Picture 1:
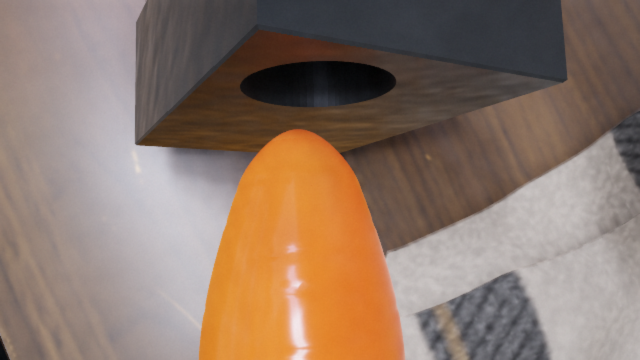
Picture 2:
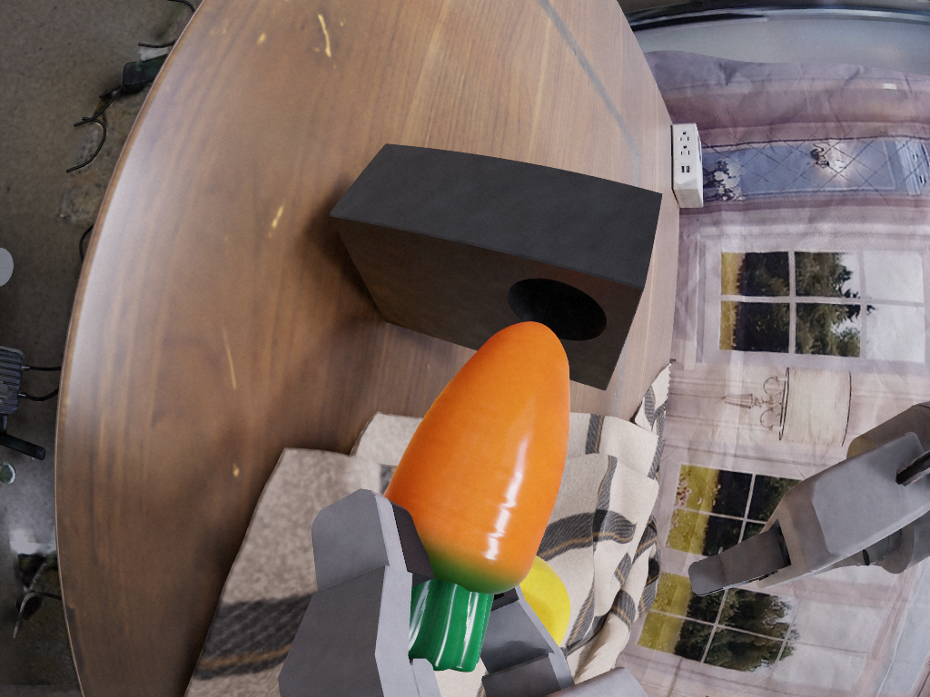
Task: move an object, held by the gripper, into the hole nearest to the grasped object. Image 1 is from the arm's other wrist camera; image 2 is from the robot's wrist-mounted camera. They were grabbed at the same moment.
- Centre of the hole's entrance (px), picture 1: (318, 87)
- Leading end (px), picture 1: (297, 130)
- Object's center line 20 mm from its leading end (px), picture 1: (299, 232)
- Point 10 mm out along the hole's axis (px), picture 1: (319, 137)
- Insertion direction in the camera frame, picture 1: [-0.03, -0.99, 0.12]
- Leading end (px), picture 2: (539, 326)
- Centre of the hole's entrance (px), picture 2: (556, 311)
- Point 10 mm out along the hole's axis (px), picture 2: (546, 339)
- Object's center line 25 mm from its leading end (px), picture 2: (509, 404)
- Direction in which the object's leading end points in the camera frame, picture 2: [0.38, -0.83, 0.40]
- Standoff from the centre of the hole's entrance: 8 mm
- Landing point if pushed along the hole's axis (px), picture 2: (548, 303)
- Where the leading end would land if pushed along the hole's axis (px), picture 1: (296, 88)
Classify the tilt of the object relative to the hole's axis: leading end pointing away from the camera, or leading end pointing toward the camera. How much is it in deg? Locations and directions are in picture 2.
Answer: 0.5° away
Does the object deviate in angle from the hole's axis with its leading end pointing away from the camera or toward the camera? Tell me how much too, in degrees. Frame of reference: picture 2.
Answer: 0.5° away
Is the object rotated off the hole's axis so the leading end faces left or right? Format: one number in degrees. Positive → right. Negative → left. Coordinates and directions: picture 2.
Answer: -0.2
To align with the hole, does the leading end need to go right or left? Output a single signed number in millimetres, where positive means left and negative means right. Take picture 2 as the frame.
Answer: -3
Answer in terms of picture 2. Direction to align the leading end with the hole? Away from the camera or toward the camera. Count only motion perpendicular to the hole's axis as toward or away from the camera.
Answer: Away
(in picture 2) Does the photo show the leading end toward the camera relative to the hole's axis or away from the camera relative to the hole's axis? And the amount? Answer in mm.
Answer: 3 mm toward
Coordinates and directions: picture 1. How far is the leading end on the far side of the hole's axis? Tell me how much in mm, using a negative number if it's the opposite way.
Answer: 1
